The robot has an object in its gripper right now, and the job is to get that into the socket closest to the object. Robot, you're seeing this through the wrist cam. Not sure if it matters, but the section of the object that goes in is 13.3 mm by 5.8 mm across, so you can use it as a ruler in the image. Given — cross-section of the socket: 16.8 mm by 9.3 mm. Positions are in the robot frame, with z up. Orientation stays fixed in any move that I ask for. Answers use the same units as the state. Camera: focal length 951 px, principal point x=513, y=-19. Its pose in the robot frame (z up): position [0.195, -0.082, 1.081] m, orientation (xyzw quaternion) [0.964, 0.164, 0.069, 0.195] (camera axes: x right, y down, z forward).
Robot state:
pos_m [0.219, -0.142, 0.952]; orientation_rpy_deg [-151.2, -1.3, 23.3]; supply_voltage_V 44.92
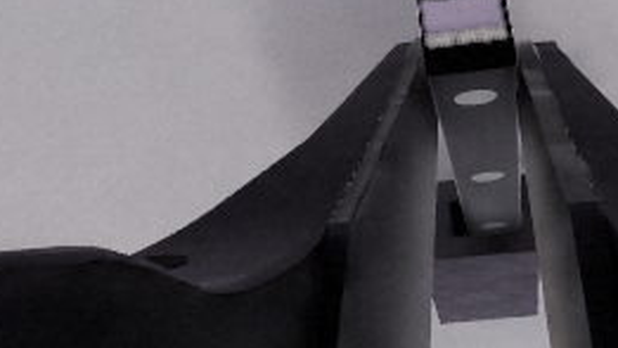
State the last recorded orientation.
[-151.2, -1.3, 23.3]
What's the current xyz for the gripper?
[0.219, -0.142, 0.952]
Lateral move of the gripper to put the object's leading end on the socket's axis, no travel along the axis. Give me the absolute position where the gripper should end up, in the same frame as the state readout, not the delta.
[0.216, -0.142, 0.950]
